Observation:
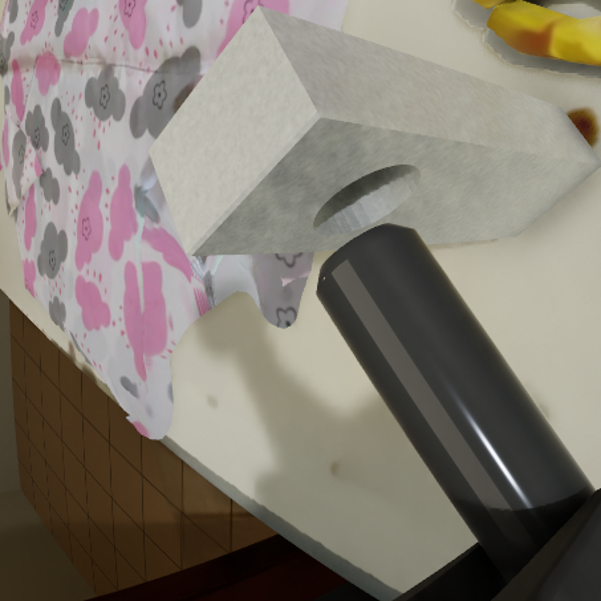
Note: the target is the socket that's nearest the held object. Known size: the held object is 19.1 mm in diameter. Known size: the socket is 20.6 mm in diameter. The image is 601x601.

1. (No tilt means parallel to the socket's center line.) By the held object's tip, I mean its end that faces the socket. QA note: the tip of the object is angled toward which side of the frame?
Left
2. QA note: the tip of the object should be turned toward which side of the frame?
Right
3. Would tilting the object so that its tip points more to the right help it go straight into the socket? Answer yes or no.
yes
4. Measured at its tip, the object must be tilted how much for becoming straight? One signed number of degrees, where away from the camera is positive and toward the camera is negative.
+6.2°
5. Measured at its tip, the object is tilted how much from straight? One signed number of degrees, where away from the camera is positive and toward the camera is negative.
-6.2°
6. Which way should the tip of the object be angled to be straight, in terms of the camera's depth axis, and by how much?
Away from the camera, 6.2°
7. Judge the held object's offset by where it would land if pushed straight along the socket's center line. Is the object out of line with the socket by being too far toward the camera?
Yes
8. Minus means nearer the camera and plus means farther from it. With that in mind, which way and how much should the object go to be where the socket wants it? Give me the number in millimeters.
+3.2 mm
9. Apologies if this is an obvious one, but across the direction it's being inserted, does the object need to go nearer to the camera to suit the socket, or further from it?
further
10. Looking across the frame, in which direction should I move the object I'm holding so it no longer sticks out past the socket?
To the right.
